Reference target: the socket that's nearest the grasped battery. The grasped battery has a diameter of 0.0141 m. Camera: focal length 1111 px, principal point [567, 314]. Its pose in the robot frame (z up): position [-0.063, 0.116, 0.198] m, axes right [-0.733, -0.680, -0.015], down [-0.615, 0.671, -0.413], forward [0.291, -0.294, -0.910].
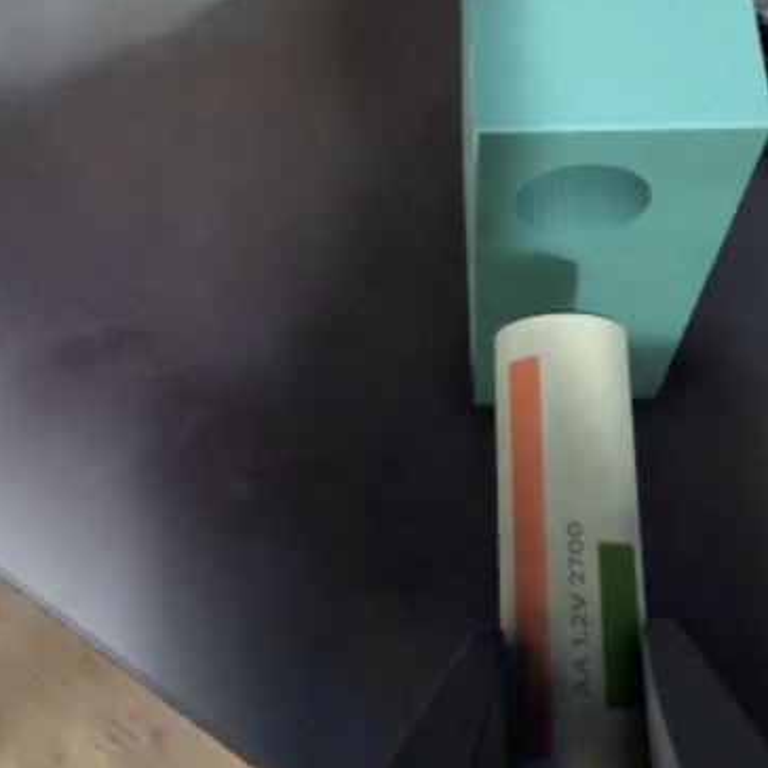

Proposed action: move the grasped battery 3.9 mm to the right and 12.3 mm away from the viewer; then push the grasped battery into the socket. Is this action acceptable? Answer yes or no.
No. Swing the grasped battery's tail end 3° toward the viewer, pivoting on its leading end. Then make that move, and slide it straight in.
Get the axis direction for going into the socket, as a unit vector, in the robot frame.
[0.73, -0.68, 0.00]
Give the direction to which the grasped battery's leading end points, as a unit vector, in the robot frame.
[0.71, -0.70, 0.05]
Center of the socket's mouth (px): [582, 201]
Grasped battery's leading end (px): [560, 331]
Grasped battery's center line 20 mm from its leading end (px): [568, 515]
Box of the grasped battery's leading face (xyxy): [495, 306, 625, 353]
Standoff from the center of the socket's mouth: 22.9 mm
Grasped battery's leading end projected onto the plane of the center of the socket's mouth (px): [546, 151]
